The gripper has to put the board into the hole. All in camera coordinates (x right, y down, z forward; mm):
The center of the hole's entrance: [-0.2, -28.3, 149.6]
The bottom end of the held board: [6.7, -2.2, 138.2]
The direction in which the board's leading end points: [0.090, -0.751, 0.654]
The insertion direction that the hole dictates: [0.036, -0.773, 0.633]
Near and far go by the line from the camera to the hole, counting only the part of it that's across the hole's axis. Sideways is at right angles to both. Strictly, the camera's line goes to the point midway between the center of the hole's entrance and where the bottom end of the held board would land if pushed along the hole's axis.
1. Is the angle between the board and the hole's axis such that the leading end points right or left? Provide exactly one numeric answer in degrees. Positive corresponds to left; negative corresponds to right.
-3
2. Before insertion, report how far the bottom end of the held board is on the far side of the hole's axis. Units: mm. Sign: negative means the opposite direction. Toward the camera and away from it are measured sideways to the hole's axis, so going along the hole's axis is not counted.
7.7
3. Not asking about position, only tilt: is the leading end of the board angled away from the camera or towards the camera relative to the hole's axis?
Away
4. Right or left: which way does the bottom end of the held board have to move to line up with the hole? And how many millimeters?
Left, 7.9 mm
